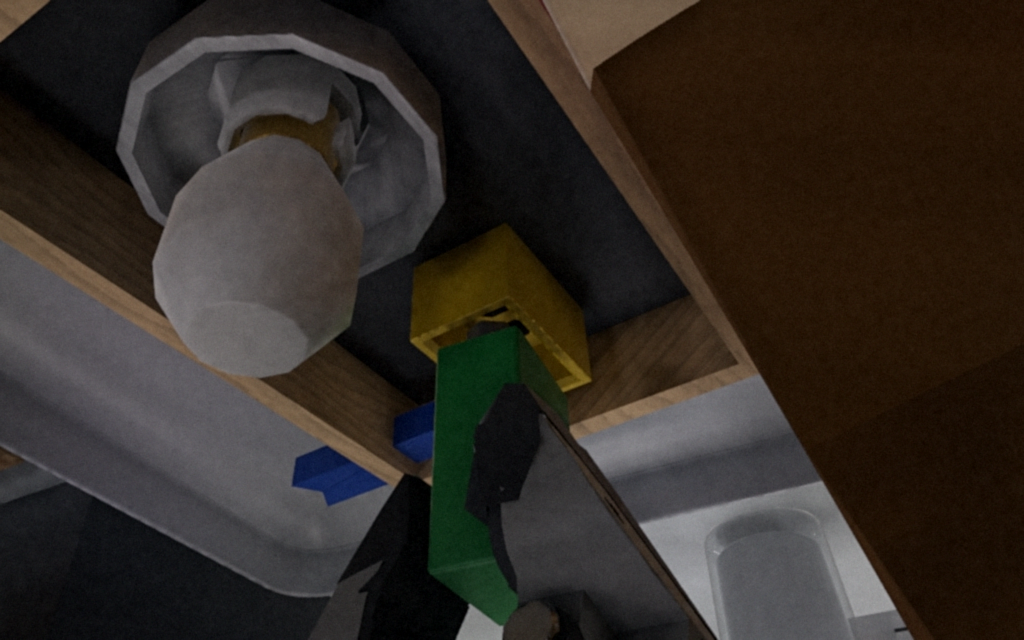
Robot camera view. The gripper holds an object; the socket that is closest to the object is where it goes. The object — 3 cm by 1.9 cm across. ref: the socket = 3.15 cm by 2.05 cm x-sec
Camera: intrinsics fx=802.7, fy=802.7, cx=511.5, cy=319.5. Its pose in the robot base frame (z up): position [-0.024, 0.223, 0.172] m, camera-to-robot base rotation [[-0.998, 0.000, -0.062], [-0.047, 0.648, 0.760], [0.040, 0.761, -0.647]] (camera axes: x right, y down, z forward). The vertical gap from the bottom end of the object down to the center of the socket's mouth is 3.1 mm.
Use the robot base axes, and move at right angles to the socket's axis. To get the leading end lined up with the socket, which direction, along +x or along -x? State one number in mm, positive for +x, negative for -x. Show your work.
Move right ≈ 0.5 mm, along [-1.00, -0.06, 0.00]
Move to the far side ≈ 9.7 mm, along [-0.06, 1.00, 0.00]
x: 0.5 × -1.0 + 9.7 × -0.06 = -1.1 mm
Answer: -1.1
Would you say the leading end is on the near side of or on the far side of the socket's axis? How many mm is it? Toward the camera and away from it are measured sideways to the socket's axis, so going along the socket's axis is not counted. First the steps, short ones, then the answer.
Leading end at [501, 347], socket at [504, 362]
Gap along the axis ≈ 3.1 mm
Pushed straight in, it lands at [501, 336]
Its miss has a component of 25.8 px to the near side
Scale that way ≈ 2.68 px/mm
Offset = 25.8 / 2.68 = 9.6 mm
Answer: near side, 9.6 mm
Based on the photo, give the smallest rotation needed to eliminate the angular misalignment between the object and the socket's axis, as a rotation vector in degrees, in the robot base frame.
[0, -1, 0]
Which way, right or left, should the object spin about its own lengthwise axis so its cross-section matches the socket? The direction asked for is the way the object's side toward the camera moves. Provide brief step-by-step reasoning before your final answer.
Across its leading end, its midline runs from [481, 352] to [522, 341]
Matched to the socket, that would run from [483, 354] to [520, 339]
So it's rolled about 8° right
Answer: left
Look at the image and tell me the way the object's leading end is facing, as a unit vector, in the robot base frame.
[-0.01, -0.01, -1.00]
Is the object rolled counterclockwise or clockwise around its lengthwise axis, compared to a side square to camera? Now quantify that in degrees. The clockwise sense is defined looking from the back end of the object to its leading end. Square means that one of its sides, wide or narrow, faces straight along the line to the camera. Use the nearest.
counterclockwise, 23°
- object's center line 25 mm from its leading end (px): [503, 443]
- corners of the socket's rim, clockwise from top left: [423, 342], [506, 306], [579, 380], [502, 409]
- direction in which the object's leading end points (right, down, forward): [-0.03, -0.77, 0.64]
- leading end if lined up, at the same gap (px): [504, 372]
